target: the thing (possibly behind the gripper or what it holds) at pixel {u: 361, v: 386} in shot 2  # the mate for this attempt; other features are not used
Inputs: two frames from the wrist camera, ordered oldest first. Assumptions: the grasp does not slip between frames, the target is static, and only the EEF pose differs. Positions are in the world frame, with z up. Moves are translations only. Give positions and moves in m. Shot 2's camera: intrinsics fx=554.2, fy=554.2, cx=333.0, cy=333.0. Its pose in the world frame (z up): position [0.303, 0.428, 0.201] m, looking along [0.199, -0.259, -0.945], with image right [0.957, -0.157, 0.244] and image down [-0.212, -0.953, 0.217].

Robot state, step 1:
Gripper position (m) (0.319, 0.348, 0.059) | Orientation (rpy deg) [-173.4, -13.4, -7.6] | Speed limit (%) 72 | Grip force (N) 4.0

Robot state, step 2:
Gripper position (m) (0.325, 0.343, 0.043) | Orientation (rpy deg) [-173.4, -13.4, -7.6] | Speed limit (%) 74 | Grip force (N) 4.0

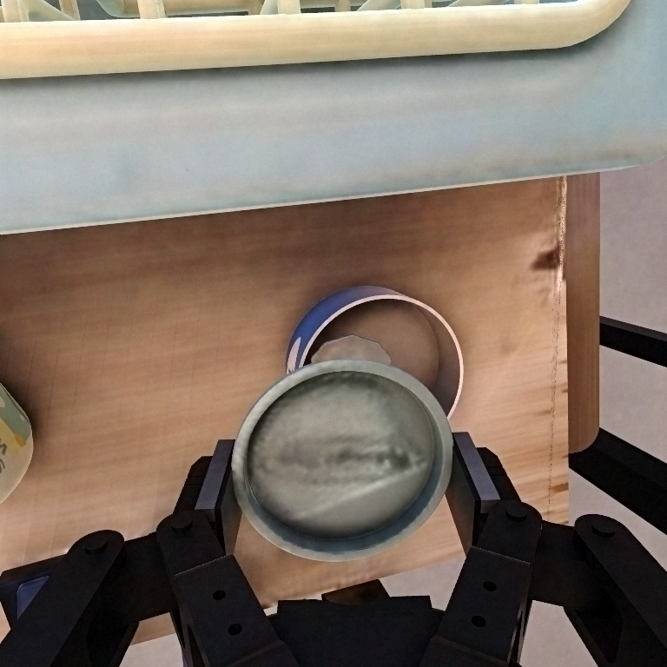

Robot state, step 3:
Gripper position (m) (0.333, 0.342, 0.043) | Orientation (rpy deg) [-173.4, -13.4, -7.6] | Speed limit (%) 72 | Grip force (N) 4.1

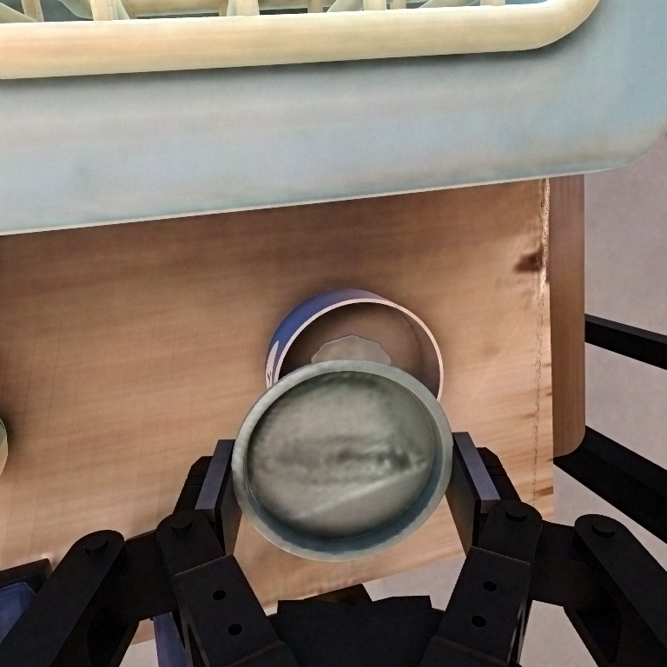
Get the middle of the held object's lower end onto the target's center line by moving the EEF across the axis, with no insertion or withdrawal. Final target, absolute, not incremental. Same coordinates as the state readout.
(0.349, 0.352, 0.043)

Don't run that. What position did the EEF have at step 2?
(0.325, 0.343, 0.043)

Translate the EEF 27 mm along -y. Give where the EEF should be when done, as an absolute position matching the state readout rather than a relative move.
(0.333, 0.315, 0.043)
